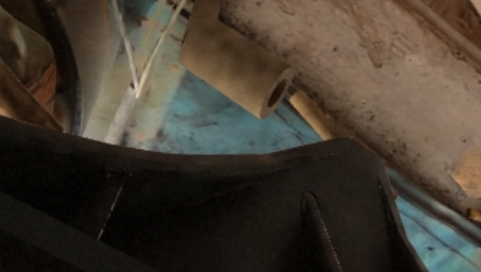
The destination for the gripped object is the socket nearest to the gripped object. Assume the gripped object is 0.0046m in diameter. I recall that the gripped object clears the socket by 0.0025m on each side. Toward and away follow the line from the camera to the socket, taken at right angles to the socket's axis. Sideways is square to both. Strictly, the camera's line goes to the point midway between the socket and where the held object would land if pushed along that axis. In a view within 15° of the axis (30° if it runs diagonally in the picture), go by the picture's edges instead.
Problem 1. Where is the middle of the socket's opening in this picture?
[277, 93]
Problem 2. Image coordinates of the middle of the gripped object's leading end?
[295, 95]
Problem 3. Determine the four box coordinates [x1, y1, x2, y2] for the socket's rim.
[267, 78, 286, 107]
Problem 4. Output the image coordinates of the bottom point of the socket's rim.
[268, 107]
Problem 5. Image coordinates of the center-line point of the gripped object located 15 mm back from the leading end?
[333, 137]
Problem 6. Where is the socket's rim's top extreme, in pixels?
[286, 78]
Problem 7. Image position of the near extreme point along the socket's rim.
[273, 90]
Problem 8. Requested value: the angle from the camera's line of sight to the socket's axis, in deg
74 degrees
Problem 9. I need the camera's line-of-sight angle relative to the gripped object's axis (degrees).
75 degrees
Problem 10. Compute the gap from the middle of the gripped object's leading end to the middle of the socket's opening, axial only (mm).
7.1 mm
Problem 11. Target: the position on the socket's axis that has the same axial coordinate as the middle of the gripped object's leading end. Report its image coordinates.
[297, 106]
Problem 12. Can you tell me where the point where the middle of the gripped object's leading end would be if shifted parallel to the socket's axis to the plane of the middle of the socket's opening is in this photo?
[274, 82]
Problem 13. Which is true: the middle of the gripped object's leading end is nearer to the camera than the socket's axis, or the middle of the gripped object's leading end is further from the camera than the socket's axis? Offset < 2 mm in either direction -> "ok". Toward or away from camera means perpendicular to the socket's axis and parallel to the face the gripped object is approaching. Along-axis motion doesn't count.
nearer
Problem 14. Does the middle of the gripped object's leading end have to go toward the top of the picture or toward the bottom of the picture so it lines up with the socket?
down
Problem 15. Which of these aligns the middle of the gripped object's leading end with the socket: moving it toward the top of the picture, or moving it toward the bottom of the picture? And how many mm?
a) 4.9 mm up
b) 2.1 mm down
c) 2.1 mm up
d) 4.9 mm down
b
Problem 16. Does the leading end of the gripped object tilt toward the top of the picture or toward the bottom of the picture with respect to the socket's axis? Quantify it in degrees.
up, 15 degrees
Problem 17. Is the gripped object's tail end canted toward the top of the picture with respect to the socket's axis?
no
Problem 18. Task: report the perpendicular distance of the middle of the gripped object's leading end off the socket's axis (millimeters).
8.3 mm
